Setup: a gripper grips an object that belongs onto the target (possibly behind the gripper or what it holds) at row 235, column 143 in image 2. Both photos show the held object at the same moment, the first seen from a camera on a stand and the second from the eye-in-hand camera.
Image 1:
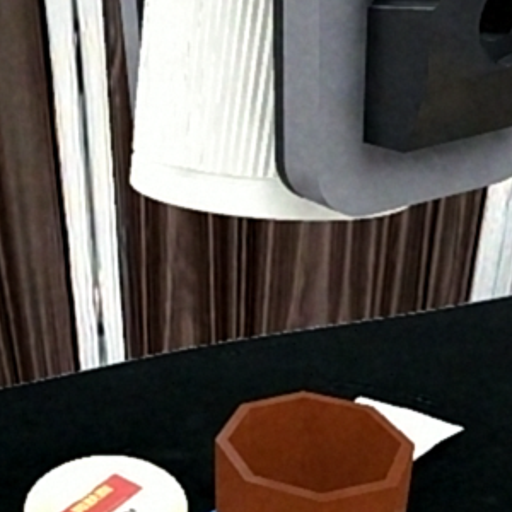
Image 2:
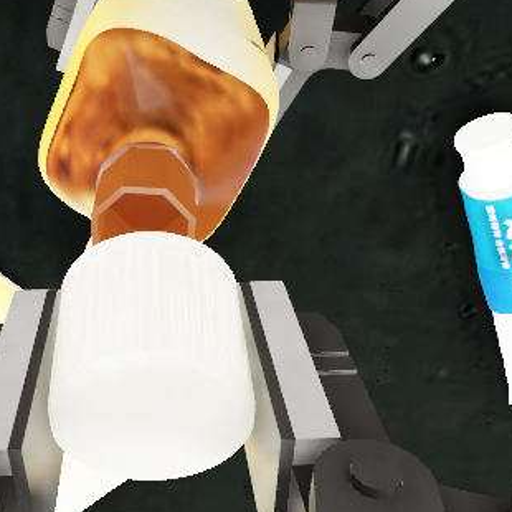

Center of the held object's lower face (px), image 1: (264, 187)
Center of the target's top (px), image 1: (311, 440)
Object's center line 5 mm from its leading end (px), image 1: (271, 141)
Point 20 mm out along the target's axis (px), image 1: (319, 299)
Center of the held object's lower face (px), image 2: (149, 302)
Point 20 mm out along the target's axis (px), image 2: (137, 285)
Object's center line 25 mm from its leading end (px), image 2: (151, 425)
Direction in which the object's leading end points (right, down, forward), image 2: [-0.02, -0.70, 0.71]
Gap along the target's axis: 33.7 mm
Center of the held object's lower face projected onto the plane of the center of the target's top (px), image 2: (156, 211)
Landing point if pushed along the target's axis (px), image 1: (259, 438)
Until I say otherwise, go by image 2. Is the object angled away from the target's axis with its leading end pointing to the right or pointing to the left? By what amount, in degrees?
Left, 4.2°
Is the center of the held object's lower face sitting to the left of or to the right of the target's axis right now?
Right
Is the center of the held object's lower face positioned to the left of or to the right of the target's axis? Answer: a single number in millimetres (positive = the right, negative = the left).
2.4
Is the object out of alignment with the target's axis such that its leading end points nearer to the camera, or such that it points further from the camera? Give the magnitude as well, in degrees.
Nearer, 9.3°
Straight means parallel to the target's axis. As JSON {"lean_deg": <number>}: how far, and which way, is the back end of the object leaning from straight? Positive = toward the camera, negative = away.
{"lean_deg": -9.3}
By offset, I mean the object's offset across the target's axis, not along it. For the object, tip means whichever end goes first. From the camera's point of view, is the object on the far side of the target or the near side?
The near side
